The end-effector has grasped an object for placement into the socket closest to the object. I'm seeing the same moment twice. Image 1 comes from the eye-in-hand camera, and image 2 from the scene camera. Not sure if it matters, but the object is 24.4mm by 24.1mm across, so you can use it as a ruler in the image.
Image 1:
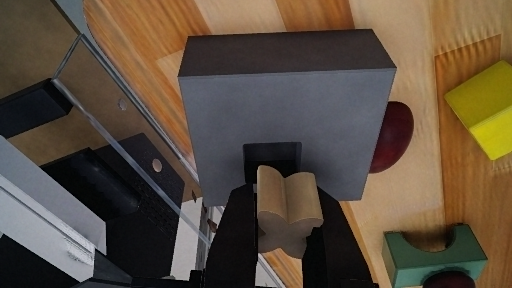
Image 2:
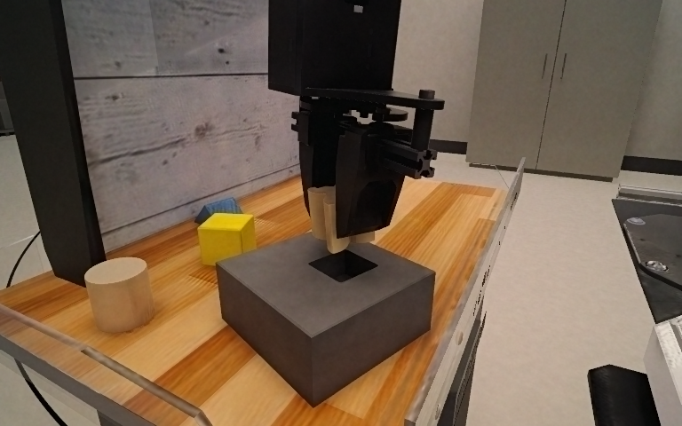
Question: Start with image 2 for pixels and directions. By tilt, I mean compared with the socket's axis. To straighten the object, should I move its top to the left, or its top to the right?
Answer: Top to the right

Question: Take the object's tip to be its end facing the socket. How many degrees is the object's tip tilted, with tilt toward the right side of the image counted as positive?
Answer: 4°

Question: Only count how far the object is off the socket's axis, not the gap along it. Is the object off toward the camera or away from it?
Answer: away

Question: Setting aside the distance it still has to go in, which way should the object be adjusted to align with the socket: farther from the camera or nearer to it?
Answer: Nearer

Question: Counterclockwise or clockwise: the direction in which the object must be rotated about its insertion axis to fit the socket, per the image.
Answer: counterclockwise

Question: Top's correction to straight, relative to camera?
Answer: 5° away from the camera.

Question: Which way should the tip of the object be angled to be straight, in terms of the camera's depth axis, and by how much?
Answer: Toward the camera, 5°

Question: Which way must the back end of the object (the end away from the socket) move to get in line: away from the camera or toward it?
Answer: Away from the camera
